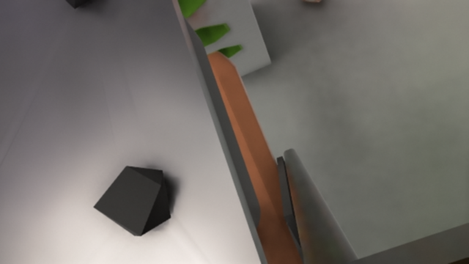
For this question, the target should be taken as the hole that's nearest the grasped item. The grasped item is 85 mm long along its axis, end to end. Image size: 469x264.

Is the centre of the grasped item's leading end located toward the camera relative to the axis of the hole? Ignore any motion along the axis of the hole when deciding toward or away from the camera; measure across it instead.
yes

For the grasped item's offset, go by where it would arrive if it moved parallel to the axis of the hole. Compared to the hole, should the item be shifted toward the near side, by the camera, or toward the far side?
Toward the far side, 3.6 mm.

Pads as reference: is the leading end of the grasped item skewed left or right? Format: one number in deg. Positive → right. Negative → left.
0

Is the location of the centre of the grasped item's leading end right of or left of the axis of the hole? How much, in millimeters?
left, 0.4 mm

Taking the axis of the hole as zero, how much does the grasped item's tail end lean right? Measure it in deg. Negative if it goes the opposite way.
+2

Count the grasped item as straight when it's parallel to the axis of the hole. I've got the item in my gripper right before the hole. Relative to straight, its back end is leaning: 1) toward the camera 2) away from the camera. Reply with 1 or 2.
2

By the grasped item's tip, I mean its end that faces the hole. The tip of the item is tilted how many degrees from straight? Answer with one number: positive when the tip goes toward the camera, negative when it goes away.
+14°
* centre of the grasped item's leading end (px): (200, 57)
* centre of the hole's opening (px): (195, 41)
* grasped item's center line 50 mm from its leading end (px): (263, 201)
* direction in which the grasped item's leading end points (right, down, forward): [-0.39, -0.89, -0.23]
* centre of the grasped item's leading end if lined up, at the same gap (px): (203, 59)
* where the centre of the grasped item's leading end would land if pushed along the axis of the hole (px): (193, 38)
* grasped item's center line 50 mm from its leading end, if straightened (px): (263, 214)
